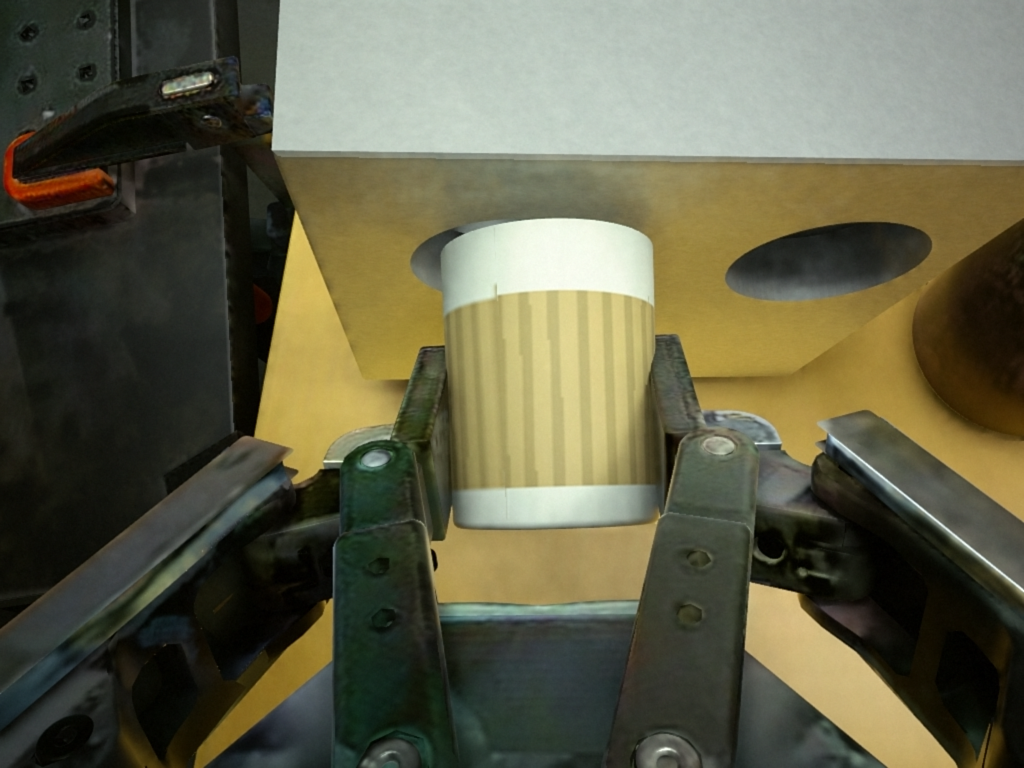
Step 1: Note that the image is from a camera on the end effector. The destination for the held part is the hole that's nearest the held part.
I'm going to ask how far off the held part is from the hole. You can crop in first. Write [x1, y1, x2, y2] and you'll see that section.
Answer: [190, 40, 770, 620]
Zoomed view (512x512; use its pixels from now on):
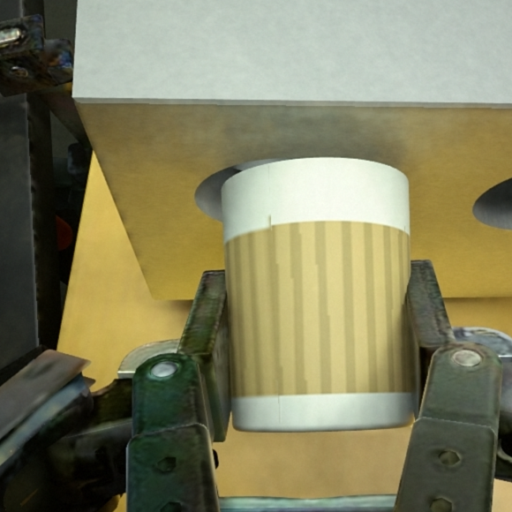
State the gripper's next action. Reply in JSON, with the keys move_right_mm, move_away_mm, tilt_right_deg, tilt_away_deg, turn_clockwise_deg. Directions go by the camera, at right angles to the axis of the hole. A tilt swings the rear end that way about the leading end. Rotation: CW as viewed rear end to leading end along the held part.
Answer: {"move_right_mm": -7.6, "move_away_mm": 14.0, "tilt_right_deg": 0, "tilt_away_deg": -7, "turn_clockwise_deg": 0}
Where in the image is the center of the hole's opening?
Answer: (282, 198)
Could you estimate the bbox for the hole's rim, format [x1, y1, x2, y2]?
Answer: [194, 158, 371, 230]
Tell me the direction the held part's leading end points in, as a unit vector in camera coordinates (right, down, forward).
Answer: [-0.03, -0.99, 0.14]
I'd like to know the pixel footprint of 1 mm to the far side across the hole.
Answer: 1.6
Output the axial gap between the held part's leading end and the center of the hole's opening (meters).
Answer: 0.0043 m
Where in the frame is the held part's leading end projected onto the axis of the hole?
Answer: (283, 214)
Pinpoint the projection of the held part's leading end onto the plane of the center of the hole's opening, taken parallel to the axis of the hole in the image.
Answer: (313, 172)
